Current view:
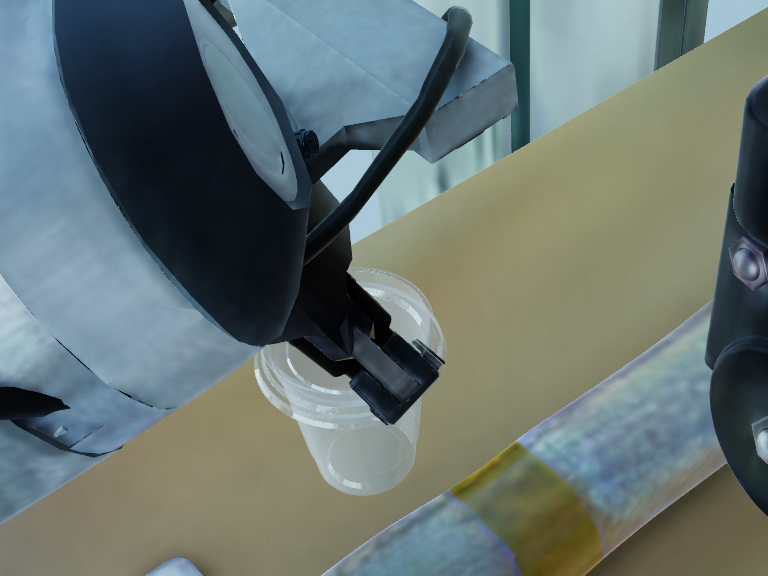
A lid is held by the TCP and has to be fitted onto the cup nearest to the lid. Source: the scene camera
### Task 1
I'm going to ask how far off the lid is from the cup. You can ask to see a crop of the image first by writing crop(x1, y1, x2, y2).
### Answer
crop(200, 190, 530, 520)
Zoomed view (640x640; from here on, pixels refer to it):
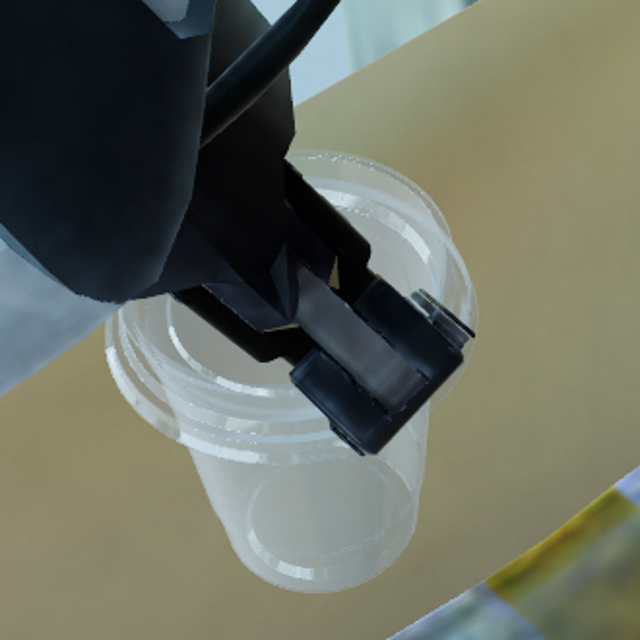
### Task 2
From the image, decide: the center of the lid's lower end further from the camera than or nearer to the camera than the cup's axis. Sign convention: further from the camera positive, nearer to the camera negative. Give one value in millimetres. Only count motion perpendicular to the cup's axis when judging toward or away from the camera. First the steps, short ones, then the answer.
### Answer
Bottom at (291, 319), cup at (283, 263)
Gap along the axis ≈ 5.1 mm
Pushed straight on, it lands at (293, 332)
Its miss has a component of 70.2 px nearer to the camera
Scale that way ≈ 2.74 px/mm
Offset = 70.2 / 2.74 = 25.6 mm
So: -25.6
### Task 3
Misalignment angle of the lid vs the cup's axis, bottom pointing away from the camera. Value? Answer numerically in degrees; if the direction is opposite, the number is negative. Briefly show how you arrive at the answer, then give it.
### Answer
Bottom at (291, 319)
10 mm back along its center line: (288, 292)
If it were straight, that would be at (287, 292)
The difference has a component of 0.5 px nearer to the camera
At about 2.83 px/mm, that's 0.5 / 2.83 = 0.2 mm
Its upper end leans asin(0.2 / 10) = 1° that way, so its bottom points further from the camera
So: 1
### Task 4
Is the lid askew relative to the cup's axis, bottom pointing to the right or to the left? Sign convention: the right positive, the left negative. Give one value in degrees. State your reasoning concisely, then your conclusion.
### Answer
Bottom at (291, 319)
10 mm back along its center line: (288, 292)
If it were straight, that would be at (287, 292)
The difference has a component of 1.2 px to the right
At about 3.97 px/mm, that's 1.2 / 3.97 = 0.3 mm
Its upper end leans asin(0.3 / 10) = 2° that way, so its bottom points to the left
So: -2
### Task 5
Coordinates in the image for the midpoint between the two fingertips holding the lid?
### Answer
(401, 373)
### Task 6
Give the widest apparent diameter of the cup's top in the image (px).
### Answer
343 px
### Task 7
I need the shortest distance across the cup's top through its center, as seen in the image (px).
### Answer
241 px
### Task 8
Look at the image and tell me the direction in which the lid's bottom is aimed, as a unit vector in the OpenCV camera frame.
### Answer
[0.06, 0.72, 0.69]
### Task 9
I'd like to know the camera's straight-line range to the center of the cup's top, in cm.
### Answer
59.2 cm
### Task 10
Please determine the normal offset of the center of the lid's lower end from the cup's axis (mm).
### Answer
25.6 mm
